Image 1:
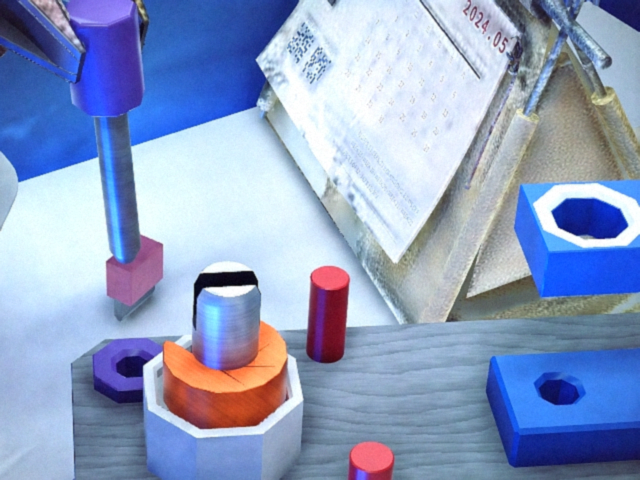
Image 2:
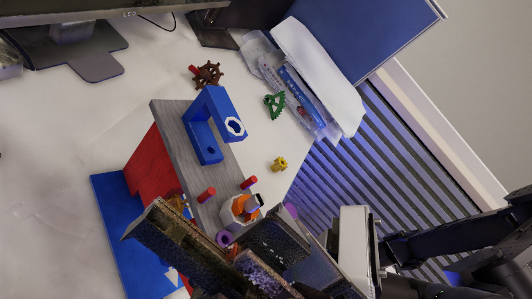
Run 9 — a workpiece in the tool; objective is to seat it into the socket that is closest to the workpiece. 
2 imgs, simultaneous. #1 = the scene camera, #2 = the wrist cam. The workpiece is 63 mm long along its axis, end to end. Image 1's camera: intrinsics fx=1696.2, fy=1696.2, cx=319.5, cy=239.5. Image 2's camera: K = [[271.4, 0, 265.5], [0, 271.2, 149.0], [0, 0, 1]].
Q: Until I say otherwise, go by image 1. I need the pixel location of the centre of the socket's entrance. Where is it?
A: [132, 363]

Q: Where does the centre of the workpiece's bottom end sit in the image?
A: [126, 258]

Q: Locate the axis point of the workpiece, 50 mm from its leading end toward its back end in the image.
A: [105, 63]

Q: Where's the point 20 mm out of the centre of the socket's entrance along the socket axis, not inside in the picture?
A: [131, 293]

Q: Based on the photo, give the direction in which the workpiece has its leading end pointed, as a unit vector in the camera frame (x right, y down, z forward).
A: [0.02, 0.79, 0.61]

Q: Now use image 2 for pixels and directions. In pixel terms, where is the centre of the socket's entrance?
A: [225, 239]

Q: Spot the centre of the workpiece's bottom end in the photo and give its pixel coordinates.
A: [240, 232]

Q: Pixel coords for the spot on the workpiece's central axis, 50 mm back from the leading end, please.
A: [278, 216]

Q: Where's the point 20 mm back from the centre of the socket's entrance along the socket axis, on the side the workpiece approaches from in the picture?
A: [237, 233]

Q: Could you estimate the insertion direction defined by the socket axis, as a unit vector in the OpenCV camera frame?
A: [-0.62, 0.49, 0.61]

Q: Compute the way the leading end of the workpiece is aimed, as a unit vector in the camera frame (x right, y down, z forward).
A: [-0.66, 0.43, 0.62]

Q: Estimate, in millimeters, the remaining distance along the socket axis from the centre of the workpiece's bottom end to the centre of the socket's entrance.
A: 28 mm

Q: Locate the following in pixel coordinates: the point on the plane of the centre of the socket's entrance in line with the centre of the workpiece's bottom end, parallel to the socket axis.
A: [224, 241]

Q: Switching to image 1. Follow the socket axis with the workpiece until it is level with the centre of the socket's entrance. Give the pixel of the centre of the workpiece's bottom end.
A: [128, 356]

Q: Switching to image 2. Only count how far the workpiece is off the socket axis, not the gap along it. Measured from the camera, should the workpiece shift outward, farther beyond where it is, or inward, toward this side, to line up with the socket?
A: Outward

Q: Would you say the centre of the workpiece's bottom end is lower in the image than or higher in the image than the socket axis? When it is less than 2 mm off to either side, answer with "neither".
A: neither

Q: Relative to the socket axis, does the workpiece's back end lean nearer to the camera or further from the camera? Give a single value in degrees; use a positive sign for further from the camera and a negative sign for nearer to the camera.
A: 1

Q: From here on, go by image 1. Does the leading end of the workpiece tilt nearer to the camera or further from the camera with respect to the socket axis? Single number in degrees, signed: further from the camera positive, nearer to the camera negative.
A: 1
